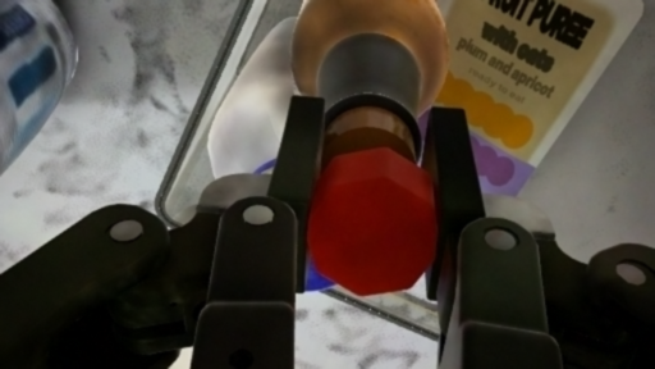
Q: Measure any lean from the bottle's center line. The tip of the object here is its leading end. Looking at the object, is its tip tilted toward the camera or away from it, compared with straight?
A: away
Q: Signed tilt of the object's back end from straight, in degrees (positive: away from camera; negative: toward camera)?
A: -4°
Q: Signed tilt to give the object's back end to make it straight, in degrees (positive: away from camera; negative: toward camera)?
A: +4°
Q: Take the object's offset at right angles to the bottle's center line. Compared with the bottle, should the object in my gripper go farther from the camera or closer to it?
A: It should go closer to the camera.
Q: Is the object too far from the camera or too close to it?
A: Too far from the camera, by 0.6 mm.
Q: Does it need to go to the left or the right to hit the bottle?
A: left
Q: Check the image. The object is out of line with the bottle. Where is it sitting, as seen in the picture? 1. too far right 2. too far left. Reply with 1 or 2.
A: 1
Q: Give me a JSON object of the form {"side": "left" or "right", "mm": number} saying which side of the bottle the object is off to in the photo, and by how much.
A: {"side": "right", "mm": 0.8}
